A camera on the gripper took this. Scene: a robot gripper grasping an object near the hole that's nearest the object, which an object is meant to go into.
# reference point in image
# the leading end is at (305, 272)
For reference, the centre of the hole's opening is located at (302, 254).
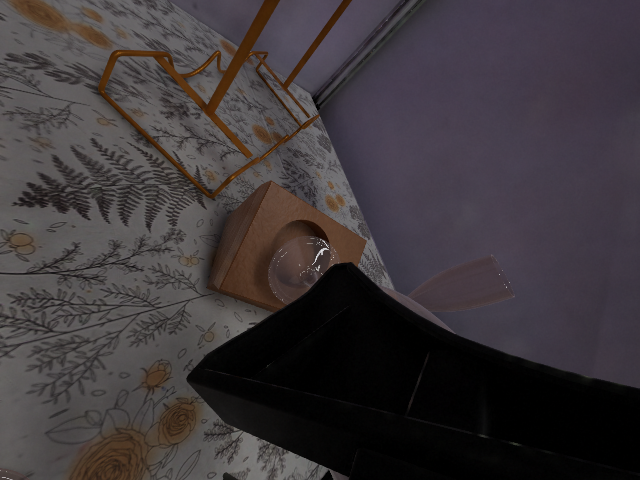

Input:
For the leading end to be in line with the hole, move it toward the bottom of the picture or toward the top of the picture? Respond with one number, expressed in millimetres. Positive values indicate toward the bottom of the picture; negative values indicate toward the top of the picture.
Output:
-16.5

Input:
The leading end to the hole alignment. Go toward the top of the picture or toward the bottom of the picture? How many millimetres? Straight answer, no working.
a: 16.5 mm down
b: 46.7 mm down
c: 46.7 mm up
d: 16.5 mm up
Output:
d

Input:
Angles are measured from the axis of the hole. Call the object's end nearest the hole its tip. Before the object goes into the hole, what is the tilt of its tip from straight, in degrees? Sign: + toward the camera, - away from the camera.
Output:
-12°

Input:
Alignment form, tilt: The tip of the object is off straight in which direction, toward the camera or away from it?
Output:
The tip is off straight by 12° away from the camera.

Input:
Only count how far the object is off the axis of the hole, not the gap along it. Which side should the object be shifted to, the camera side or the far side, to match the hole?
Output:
The far side, 6.7 mm.

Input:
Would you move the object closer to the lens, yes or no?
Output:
No

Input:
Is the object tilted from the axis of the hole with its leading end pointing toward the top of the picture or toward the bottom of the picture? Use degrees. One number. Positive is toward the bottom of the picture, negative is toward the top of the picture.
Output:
-14

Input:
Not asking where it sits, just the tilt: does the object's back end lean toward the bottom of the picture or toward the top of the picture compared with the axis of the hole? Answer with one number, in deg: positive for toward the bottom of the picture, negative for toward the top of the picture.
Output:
14

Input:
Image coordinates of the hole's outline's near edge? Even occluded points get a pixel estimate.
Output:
(270, 246)

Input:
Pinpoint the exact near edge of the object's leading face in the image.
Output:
(270, 262)

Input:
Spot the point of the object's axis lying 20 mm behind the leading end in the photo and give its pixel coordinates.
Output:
(311, 279)

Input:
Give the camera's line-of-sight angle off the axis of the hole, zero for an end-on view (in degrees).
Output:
29°

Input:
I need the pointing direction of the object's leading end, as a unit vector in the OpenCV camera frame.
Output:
[-0.29, -0.21, 0.93]

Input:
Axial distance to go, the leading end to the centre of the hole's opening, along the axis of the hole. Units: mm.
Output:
26.5 mm

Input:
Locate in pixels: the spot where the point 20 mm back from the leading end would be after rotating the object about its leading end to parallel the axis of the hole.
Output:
(316, 275)

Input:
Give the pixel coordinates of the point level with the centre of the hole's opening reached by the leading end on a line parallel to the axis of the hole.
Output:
(293, 268)
